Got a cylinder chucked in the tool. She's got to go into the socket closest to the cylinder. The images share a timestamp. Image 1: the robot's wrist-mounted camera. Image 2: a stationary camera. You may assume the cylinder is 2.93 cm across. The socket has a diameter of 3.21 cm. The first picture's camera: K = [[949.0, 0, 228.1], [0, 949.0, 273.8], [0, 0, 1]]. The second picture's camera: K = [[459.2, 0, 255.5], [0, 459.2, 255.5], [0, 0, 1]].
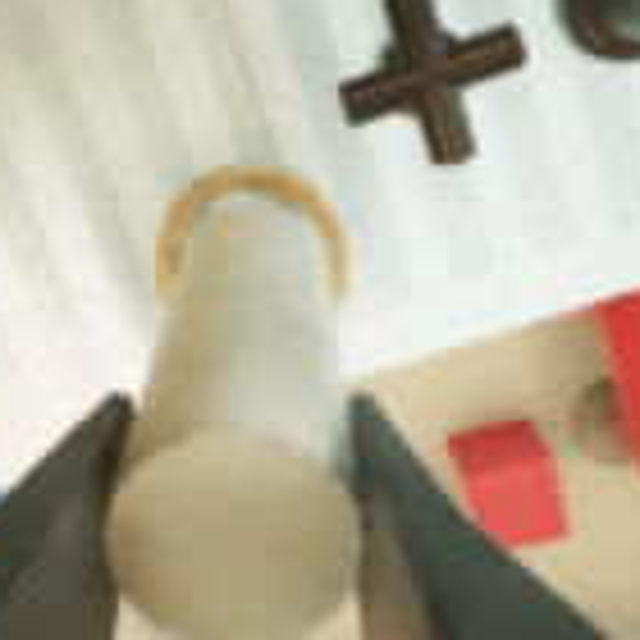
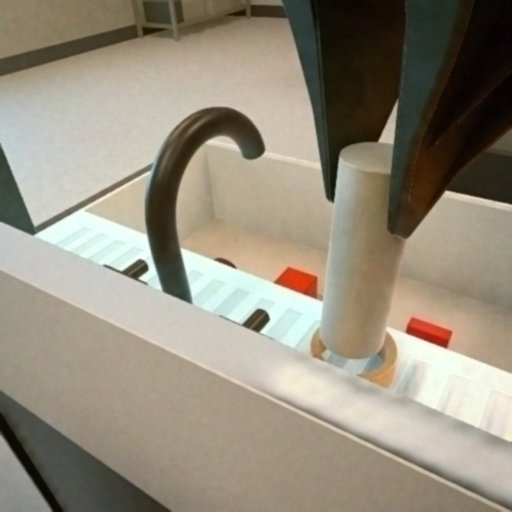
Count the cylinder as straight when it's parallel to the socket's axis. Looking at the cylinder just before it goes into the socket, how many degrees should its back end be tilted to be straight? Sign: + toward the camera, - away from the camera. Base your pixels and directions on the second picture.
+3°

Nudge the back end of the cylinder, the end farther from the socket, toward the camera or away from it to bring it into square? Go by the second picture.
Toward the camera

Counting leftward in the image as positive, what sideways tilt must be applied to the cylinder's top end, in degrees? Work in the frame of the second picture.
3°

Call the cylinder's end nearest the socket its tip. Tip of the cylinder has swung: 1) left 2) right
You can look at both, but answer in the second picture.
1

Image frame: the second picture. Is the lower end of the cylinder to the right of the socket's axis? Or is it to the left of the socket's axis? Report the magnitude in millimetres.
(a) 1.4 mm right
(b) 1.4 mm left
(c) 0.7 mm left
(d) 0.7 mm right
b

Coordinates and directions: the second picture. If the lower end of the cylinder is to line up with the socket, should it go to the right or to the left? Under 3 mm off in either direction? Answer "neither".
neither

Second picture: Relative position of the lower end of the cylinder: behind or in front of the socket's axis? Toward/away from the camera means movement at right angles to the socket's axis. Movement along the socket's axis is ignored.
In front

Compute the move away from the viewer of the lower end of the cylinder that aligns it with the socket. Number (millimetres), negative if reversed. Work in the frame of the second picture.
1.1
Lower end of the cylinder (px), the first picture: (253, 272)
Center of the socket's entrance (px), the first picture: (252, 270)
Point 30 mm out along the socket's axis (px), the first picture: (249, 317)
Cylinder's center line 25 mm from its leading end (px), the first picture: (249, 322)
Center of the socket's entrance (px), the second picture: (353, 346)
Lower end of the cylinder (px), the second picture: (351, 336)
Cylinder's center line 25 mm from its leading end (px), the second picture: (358, 294)
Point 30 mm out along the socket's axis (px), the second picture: (357, 298)
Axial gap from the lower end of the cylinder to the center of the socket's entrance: 7.4 mm
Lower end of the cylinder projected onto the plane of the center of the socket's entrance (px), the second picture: (350, 347)
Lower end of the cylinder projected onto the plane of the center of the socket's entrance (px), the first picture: (253, 262)
